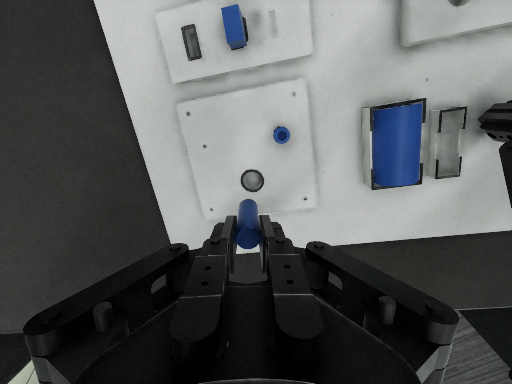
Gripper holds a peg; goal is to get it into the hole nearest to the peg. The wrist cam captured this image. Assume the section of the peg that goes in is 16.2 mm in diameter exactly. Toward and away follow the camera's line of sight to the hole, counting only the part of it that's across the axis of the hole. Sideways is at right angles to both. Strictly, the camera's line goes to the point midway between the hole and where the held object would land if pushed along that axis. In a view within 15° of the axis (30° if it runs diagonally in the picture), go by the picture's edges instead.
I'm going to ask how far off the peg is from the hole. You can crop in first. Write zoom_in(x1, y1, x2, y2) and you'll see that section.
zoom_in(200, 140, 300, 240)
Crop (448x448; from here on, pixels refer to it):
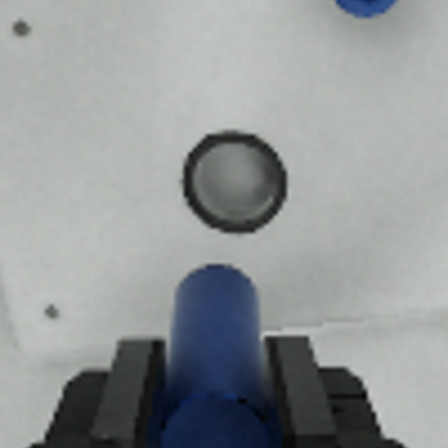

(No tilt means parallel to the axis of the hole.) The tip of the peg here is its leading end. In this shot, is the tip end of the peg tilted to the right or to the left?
It's tilted to the left.

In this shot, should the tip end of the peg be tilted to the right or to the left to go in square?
It should be tilted to the right.

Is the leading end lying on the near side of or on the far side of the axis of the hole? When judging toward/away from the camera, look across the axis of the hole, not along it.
Far side

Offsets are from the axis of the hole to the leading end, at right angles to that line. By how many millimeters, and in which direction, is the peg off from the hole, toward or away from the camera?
15.5 mm away from the camera

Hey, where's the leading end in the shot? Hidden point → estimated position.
(216, 303)

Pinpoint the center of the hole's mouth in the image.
(234, 183)

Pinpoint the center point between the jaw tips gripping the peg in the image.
(215, 415)

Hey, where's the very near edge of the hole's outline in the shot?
(249, 145)

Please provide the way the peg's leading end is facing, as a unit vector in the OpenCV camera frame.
[-0.02, -0.33, 0.94]

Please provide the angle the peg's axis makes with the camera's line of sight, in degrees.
23

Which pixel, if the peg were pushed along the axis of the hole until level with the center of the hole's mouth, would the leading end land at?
(232, 258)
